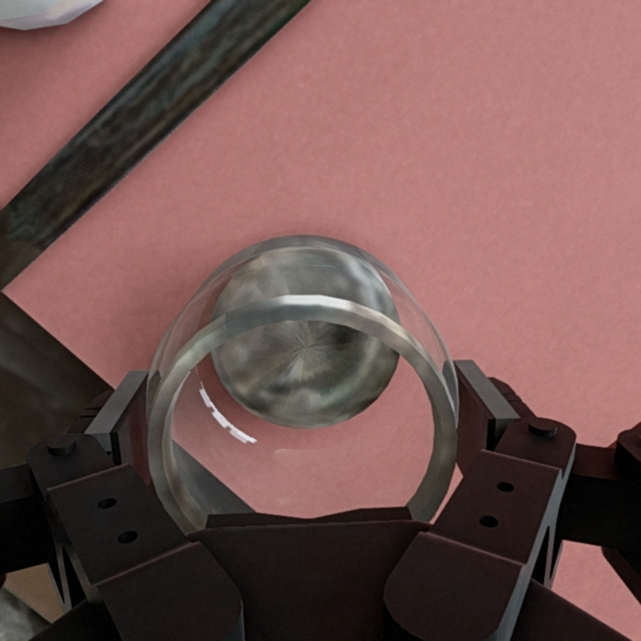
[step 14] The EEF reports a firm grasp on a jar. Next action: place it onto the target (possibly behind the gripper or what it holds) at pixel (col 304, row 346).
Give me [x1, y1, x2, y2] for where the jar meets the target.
[140, 170, 490, 520]
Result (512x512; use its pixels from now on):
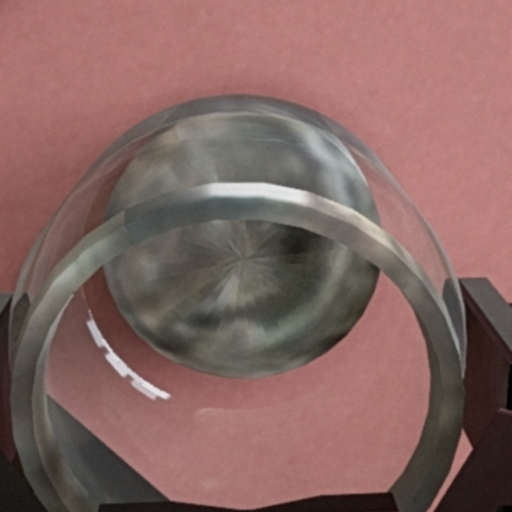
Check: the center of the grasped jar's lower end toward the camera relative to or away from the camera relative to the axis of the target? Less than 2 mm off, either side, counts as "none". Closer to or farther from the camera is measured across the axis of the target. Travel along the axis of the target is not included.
Toward
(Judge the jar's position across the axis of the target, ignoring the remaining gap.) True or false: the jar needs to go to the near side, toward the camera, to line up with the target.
False
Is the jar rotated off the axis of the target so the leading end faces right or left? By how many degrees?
Left, 1 degree
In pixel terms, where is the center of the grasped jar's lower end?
(239, 268)
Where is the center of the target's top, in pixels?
(240, 258)
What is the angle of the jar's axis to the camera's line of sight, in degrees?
20 degrees
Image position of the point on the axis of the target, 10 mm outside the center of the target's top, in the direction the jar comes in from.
(239, 272)
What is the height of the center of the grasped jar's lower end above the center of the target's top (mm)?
21.0 mm
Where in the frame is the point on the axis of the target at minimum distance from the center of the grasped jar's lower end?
(238, 290)
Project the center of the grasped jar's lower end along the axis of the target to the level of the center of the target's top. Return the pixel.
(241, 238)
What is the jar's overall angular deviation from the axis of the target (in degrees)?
2 degrees
